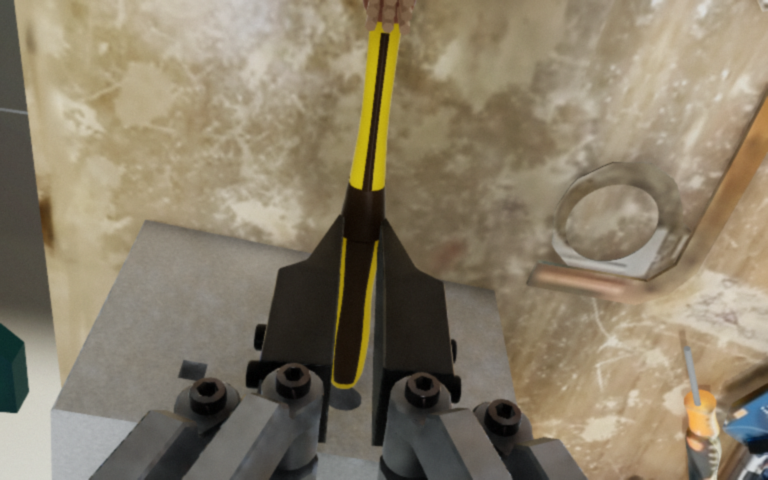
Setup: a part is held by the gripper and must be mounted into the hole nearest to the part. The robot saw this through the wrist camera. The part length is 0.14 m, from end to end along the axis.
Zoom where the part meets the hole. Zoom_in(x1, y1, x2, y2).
zoom_in(270, 260, 430, 420)
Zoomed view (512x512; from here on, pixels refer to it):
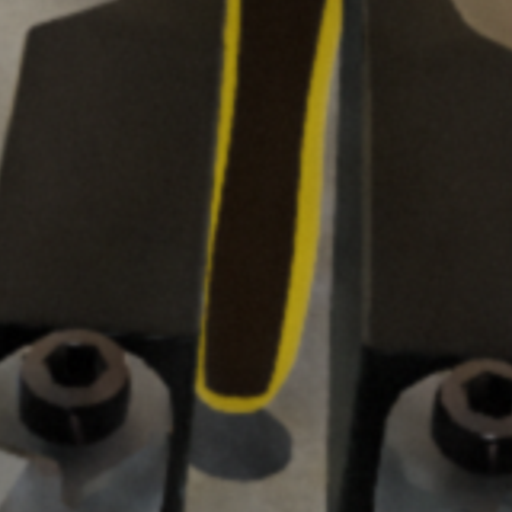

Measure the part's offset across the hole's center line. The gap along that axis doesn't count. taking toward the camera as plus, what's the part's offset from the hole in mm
-3.4 mm

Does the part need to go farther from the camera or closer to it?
Closer to the camera, by 3.4 mm.

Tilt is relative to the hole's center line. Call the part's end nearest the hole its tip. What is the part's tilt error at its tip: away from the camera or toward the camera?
The tip is off by 9° away from the camera.

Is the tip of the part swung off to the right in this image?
Yes.

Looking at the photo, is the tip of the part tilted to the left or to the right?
To the right.

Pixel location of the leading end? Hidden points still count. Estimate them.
[233, 401]

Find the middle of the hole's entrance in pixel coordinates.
[230, 438]

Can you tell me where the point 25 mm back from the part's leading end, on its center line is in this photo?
[253, 234]

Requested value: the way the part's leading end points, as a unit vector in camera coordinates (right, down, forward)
[-0.11, 0.73, 0.68]

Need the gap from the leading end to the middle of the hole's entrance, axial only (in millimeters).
1.3

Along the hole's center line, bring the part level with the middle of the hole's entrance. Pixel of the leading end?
[230, 410]

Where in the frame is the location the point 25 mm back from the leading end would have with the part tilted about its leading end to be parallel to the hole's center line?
[293, 212]
